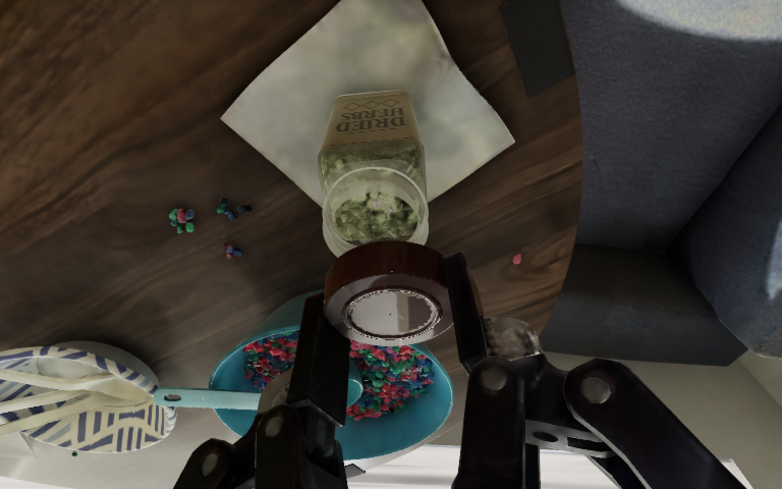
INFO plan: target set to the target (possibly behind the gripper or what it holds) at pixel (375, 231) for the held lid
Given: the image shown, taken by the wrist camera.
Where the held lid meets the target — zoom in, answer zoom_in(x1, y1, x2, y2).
zoom_in(280, 130, 510, 360)
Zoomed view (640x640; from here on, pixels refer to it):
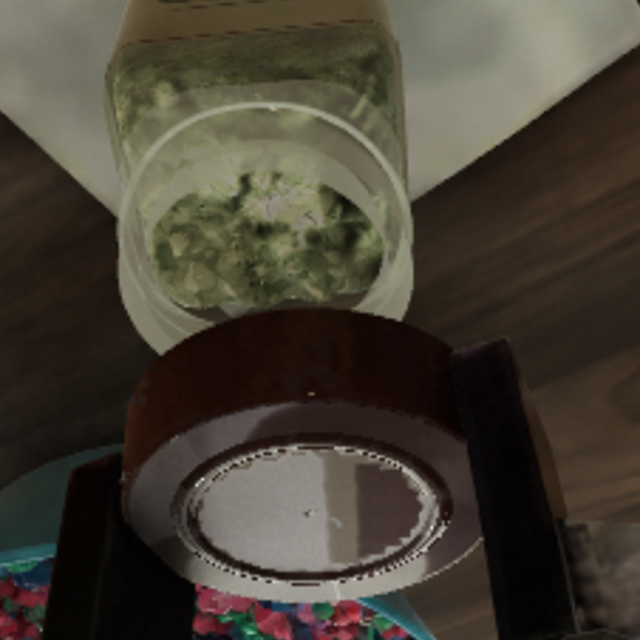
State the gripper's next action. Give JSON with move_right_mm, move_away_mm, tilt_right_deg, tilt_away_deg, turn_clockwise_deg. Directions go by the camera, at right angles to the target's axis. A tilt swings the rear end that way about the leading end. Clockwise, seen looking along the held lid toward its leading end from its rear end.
{"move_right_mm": -5.0, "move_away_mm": -12.4, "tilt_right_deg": 0, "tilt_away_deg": -11, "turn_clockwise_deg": 0}
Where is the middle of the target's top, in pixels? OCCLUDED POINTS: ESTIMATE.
[266, 281]
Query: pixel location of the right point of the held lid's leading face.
[489, 425]
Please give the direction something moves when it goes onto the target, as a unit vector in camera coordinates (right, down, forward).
[-0.03, -0.60, 0.80]
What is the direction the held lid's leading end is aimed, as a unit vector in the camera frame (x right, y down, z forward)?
[-0.03, -0.74, 0.68]
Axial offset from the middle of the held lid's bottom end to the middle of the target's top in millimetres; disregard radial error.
14 mm
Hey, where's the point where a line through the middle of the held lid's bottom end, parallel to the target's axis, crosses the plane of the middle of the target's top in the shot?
[305, 356]
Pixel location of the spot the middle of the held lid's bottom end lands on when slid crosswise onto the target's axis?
[265, 351]
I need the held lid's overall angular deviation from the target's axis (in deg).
11
